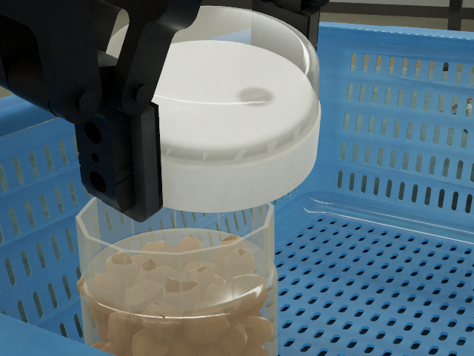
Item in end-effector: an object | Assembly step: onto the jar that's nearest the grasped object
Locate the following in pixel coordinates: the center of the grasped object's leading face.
[209, 145]
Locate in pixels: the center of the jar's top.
[176, 211]
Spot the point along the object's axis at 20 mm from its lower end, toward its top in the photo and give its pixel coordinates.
[209, 91]
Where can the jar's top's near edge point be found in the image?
[175, 254]
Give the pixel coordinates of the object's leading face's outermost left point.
[101, 147]
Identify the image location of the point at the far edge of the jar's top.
[176, 176]
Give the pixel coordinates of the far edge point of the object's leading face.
[206, 89]
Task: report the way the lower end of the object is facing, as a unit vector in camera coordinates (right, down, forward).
[-0.03, 0.80, 0.60]
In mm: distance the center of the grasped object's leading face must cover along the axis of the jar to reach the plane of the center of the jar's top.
17.3 mm
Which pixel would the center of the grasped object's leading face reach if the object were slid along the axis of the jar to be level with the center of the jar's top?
[211, 195]
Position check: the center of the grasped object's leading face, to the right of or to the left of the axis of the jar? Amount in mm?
11.4 mm right
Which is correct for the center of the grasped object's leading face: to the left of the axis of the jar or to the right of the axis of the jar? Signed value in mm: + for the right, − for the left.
+11.4
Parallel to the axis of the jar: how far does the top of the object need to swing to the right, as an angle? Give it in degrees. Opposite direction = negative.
-1
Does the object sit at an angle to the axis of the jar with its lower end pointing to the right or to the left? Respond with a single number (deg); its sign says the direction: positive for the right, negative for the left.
-1
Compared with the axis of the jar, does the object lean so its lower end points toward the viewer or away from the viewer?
Away
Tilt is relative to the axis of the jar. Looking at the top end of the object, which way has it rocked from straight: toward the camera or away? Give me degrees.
Toward the camera, 17°
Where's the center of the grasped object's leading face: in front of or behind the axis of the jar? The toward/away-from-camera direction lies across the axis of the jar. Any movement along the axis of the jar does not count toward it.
Behind
